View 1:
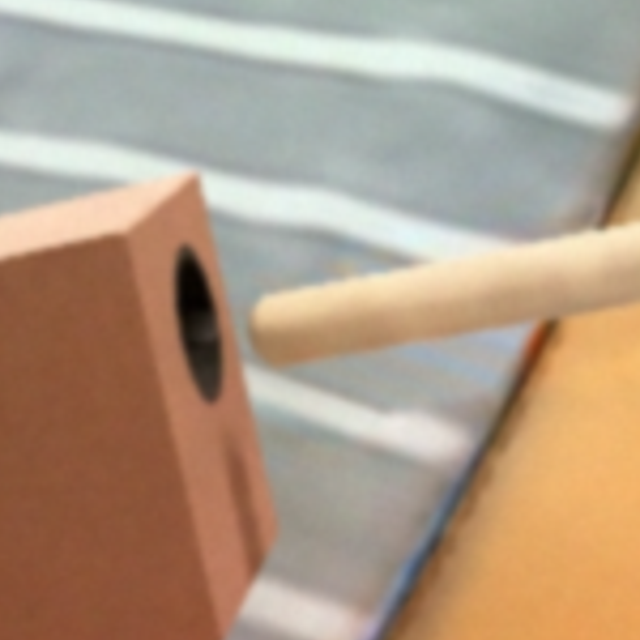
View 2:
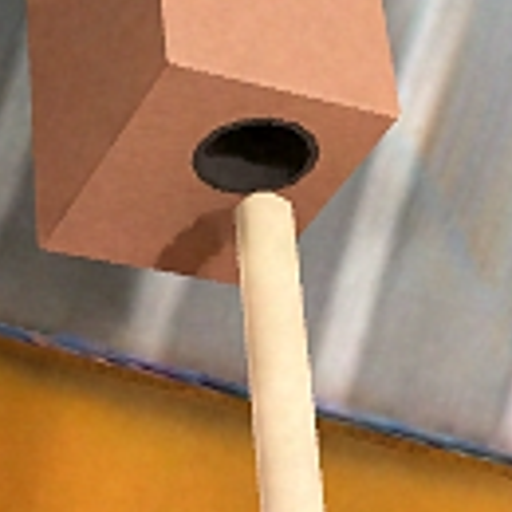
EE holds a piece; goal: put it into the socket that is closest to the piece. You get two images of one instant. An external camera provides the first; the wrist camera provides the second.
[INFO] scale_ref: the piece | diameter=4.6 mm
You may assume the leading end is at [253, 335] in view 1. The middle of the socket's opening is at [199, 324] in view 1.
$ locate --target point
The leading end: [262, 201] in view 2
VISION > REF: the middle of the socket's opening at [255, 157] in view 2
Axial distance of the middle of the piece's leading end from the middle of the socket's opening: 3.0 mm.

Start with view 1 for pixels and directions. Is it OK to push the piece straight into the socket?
Yes. It's lined up and straight, so guide it straight in.
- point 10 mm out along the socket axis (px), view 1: [358, 293]
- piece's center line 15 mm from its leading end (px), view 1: [501, 289]
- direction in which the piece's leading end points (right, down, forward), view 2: [-0.11, -0.83, 0.55]
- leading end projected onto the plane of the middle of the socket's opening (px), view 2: [258, 171]
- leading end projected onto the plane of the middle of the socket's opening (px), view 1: [208, 344]
